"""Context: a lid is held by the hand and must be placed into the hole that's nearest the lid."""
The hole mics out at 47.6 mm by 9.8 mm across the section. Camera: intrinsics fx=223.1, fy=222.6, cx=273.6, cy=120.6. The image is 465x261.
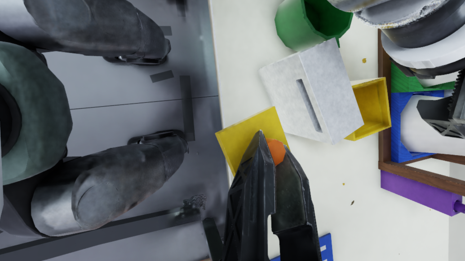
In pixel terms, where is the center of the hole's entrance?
(309, 106)
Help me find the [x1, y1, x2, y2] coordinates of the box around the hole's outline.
[295, 78, 322, 133]
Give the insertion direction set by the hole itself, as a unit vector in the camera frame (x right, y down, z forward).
[0.82, -0.46, 0.34]
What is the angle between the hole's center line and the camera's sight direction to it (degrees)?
60.8 degrees
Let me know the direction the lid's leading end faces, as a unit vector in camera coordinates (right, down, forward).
[0.76, -0.41, 0.50]
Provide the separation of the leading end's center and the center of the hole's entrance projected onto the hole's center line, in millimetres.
32.4 mm
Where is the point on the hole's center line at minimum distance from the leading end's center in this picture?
(276, 125)
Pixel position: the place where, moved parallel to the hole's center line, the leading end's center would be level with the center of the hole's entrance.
(314, 114)
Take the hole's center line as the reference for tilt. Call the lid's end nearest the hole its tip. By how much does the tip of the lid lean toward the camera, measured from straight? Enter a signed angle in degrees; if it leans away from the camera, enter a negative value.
-10.5°
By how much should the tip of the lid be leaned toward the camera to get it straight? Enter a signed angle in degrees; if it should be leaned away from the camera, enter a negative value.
10.5°
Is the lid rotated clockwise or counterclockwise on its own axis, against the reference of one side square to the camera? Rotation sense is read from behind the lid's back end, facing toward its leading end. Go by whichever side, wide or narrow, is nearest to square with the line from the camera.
clockwise
